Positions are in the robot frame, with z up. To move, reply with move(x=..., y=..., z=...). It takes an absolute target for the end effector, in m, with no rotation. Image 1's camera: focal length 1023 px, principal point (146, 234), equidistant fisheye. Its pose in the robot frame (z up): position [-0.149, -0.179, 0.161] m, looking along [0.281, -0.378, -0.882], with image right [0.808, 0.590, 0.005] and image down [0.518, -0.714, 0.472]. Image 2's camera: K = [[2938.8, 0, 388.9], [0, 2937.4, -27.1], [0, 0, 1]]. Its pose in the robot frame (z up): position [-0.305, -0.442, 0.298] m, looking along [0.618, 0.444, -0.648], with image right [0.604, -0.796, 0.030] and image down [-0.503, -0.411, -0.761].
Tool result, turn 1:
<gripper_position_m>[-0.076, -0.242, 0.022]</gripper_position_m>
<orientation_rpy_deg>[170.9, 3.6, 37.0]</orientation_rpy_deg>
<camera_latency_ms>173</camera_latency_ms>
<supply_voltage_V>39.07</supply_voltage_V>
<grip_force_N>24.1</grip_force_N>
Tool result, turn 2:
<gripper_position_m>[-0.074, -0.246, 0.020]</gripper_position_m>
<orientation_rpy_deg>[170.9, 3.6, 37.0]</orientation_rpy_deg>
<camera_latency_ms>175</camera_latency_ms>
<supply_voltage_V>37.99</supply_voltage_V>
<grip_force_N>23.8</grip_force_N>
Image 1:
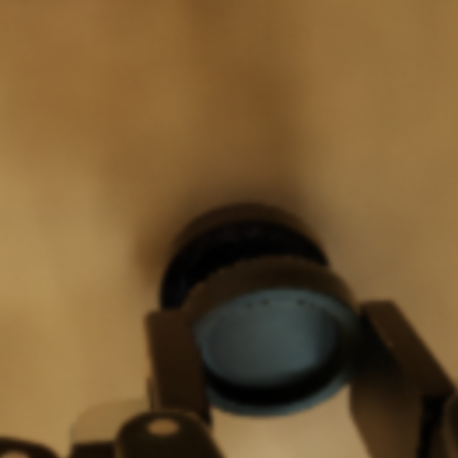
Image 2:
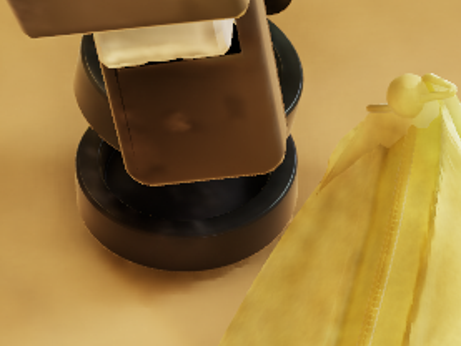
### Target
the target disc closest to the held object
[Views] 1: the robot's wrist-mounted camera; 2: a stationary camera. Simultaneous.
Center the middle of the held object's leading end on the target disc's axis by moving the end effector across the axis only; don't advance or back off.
move(x=-0.076, y=-0.248, z=0.020)

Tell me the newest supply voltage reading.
37.99 V
